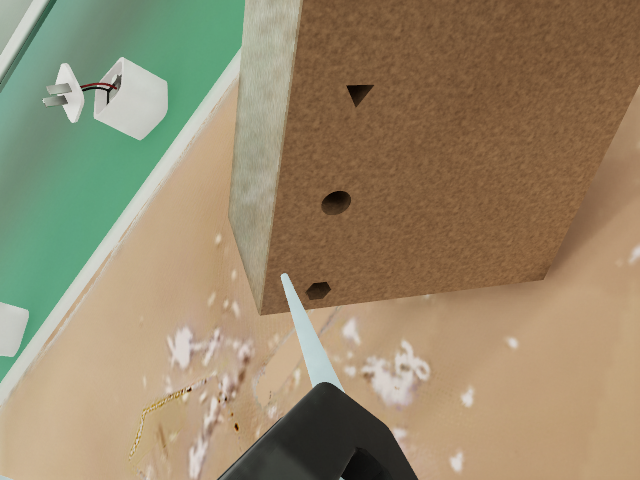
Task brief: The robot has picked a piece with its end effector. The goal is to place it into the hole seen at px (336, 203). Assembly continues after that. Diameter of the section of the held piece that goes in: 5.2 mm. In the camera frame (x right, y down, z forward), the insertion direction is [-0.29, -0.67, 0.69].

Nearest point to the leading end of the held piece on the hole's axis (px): (358, 248)
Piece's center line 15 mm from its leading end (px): (305, 331)
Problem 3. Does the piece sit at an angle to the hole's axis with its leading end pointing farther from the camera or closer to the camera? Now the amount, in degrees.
1 deg farther
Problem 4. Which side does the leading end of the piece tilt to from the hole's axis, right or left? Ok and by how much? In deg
1 deg left
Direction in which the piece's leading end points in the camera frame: [-0.30, -0.65, 0.70]
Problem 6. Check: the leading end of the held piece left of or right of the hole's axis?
Left
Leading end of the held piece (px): (284, 275)
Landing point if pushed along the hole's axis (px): (266, 228)
